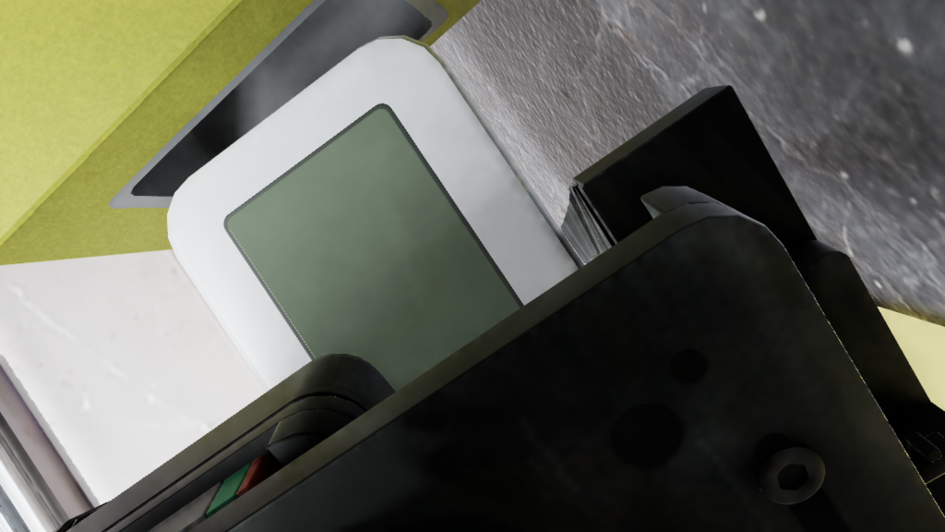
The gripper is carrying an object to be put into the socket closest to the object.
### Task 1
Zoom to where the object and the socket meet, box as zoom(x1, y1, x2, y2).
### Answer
zoom(0, 0, 500, 500)
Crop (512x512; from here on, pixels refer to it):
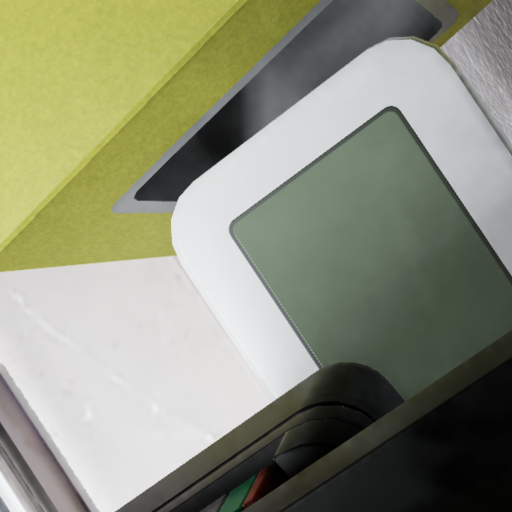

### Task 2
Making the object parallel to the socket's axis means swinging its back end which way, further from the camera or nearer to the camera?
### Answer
Nearer

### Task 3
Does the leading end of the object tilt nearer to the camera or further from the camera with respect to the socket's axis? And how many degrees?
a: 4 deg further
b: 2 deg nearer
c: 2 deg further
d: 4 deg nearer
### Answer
d

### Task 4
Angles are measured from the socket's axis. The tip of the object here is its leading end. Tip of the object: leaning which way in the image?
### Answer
Right

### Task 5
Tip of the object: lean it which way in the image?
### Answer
Left

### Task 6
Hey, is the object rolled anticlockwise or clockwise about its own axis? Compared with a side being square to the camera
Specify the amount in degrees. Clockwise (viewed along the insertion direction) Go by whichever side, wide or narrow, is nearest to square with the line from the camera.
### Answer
Anticlockwise, 14 deg

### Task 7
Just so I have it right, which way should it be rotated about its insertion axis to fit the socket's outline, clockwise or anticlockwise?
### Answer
Anticlockwise
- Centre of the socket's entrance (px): (298, 106)
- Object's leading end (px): (313, 128)
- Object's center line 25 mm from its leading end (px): (371, 214)
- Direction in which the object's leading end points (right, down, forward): [-0.56, -0.83, 0.01]
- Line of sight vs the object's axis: 72 deg
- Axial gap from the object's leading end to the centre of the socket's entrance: 6.5 mm
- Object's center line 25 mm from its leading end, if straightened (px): (372, 210)
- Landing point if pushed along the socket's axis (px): (298, 107)
